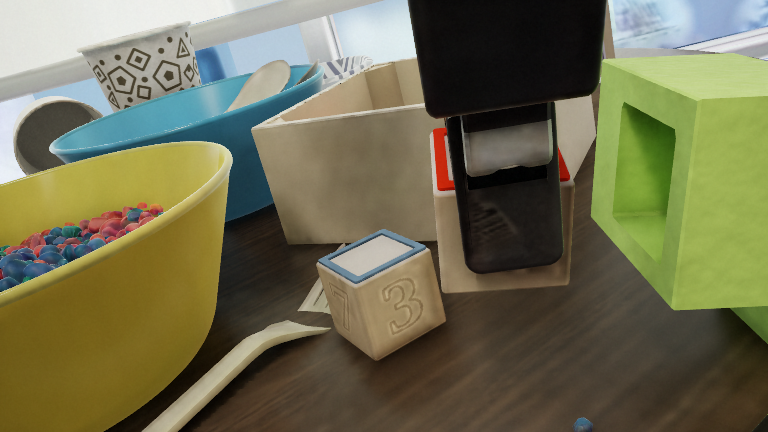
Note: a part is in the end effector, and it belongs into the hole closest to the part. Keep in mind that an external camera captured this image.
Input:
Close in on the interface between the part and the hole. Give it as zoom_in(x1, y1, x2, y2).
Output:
zoom_in(360, 40, 730, 410)
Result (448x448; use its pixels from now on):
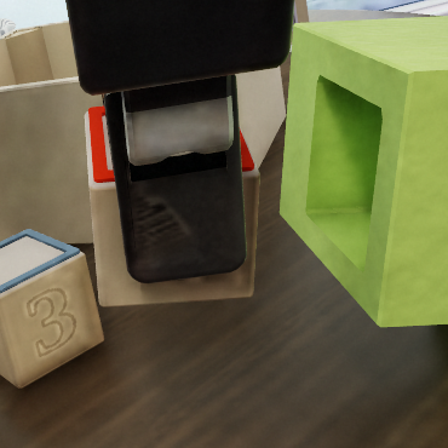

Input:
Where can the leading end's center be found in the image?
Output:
(242, 193)

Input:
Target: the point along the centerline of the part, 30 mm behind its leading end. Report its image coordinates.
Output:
(92, 205)

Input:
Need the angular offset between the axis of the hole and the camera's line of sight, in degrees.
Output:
68°

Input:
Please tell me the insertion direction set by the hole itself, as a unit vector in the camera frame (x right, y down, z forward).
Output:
[1.00, -0.05, 0.01]

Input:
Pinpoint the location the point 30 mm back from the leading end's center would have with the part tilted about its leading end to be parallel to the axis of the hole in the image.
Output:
(92, 200)

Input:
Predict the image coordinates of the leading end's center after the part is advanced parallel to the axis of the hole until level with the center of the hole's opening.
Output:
(335, 189)

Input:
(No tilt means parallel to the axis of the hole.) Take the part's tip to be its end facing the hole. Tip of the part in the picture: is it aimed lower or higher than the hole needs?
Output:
higher

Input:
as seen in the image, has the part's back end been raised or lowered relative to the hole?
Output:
it's been lowered.

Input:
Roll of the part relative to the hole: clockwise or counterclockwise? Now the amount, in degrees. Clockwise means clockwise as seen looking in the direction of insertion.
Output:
clockwise, 13°

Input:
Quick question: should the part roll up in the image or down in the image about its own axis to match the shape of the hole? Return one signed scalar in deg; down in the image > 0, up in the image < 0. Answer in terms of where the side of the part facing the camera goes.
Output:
-13

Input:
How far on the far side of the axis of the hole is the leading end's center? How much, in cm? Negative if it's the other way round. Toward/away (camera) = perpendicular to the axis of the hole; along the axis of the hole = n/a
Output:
0.26

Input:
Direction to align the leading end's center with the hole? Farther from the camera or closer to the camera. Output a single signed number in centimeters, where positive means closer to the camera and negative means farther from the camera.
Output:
0.26

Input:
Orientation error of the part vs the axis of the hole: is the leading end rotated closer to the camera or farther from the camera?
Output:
closer

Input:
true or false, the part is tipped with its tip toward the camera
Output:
true

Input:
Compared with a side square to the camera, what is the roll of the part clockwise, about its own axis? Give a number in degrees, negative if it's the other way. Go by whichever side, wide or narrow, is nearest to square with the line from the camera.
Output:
34
